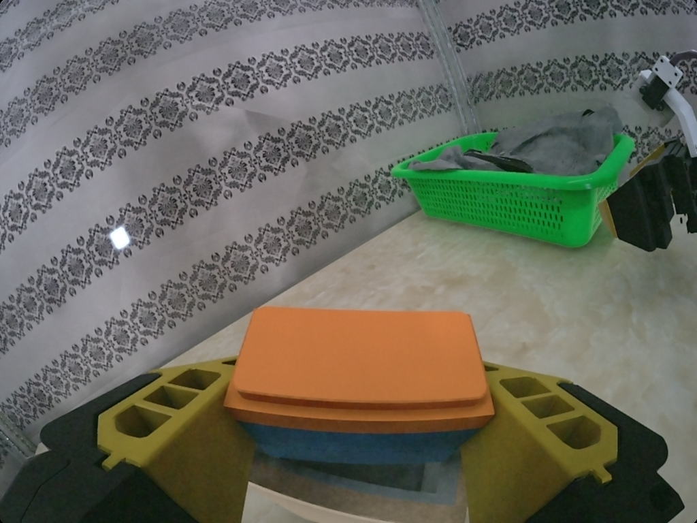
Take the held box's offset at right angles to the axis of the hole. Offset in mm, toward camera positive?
-3.1 mm
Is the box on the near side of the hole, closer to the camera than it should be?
No
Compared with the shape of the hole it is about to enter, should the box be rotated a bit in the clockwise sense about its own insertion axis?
Yes
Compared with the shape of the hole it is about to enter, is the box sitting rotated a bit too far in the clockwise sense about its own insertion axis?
No
